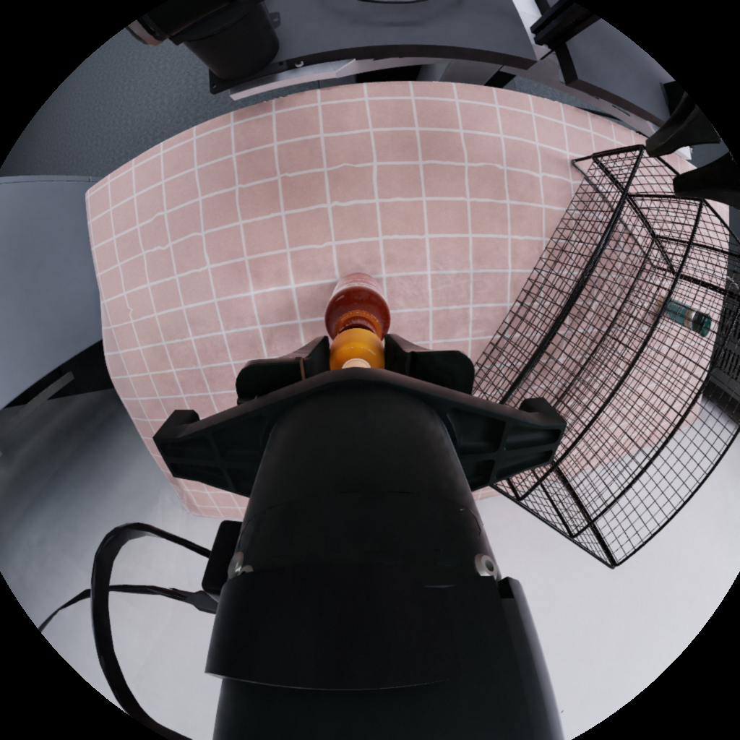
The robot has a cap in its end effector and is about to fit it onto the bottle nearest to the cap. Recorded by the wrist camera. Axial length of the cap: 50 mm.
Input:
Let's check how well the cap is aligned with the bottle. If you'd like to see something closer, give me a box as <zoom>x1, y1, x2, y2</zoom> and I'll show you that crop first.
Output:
<zoom>290, 300, 390, 400</zoom>
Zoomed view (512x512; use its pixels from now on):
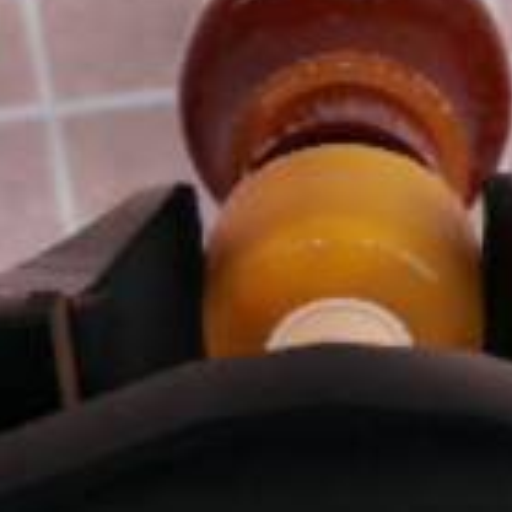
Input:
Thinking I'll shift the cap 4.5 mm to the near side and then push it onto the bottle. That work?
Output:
Not yet. Swing the cap's back end 3° to the near side, pivoting on its leading end. Then make that move, and slide it straight on.
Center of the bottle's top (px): (341, 222)
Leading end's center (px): (342, 272)
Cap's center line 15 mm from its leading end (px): (343, 334)
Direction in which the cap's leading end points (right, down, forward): [-0.05, -0.49, 0.87]
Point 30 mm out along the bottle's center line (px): (338, 330)
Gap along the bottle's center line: 4.5 mm
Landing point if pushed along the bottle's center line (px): (343, 258)
